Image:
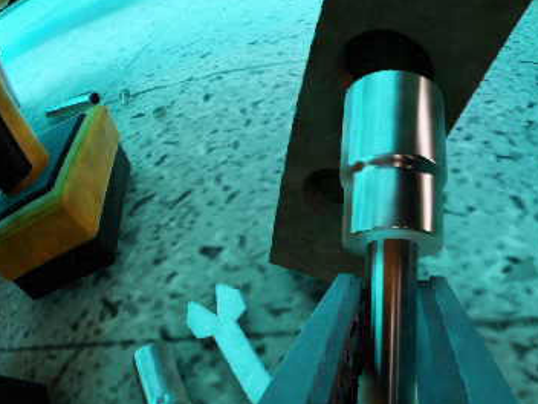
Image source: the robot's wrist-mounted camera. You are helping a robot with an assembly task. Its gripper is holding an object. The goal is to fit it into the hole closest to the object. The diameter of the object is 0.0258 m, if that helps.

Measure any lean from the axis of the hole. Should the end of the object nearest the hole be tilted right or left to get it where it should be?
right

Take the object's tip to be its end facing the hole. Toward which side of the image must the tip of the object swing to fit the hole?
Right

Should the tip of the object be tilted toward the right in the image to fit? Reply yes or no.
yes

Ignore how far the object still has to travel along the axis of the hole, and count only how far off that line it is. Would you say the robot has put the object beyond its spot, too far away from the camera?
Yes

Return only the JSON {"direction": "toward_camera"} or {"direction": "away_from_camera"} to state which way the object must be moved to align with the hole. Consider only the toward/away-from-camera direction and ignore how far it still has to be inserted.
{"direction": "toward_camera"}

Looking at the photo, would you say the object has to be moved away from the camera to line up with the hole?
No

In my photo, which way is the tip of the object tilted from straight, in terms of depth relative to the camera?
Toward the camera

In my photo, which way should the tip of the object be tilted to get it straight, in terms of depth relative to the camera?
Away from the camera

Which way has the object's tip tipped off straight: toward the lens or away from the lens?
Toward the lens, by 18°.

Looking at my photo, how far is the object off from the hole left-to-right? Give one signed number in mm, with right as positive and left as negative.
+5.3 mm

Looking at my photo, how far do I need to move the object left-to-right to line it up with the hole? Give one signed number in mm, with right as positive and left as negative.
-5.3 mm

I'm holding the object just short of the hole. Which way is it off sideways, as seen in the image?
Right.
